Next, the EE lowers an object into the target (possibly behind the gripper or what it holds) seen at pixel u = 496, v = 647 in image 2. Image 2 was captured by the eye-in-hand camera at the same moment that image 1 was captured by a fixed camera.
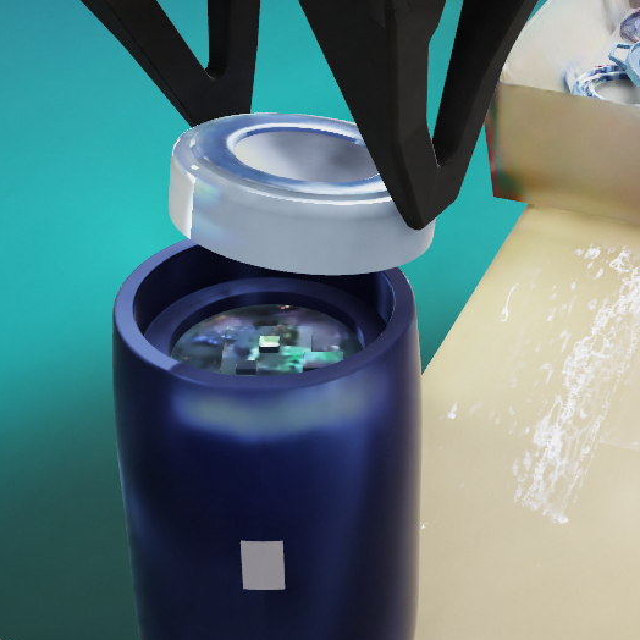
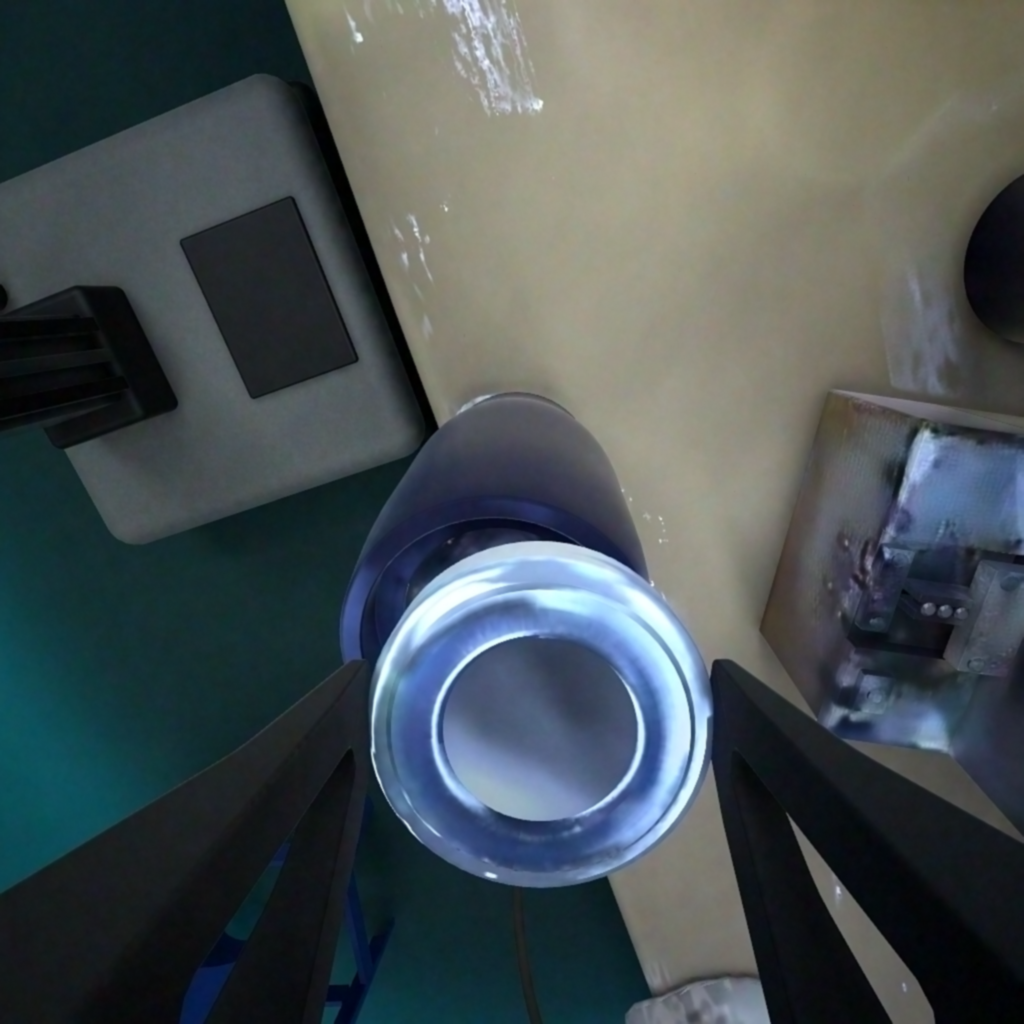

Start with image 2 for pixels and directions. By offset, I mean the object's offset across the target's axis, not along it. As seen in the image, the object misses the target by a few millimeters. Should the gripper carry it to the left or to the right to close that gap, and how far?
To the left, 9.1 mm

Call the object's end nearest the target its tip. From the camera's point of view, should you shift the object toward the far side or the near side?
The far side

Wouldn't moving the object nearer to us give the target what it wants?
No

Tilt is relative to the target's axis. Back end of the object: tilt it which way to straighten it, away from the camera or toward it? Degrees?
Away from the camera, 10°

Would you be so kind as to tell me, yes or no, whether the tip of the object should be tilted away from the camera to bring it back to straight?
No
